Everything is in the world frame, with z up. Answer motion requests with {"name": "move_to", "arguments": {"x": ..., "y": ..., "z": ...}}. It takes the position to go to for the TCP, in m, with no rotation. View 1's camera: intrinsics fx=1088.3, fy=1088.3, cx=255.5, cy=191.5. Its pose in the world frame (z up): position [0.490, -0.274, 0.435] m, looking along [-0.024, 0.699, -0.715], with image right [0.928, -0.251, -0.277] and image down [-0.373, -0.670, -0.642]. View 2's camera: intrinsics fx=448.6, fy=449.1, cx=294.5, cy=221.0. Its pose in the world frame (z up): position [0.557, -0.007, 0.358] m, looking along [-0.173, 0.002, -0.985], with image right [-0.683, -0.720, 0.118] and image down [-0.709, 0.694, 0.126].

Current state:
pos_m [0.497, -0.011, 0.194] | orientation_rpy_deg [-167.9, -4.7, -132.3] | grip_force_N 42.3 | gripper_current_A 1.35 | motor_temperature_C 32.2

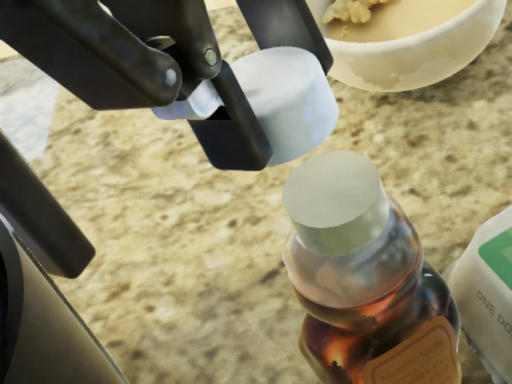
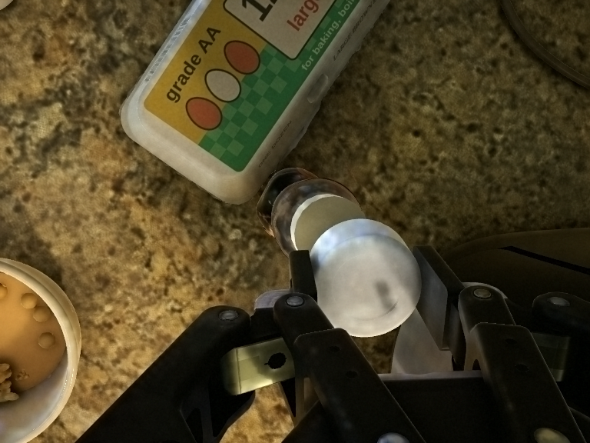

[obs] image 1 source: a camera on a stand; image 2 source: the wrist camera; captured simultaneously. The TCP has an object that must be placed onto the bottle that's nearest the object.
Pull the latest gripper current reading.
1.35 A
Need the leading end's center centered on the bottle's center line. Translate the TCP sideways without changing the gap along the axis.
{"name": "move_to", "arguments": {"x": 0.506, "y": -0.014, "z": 0.194}}
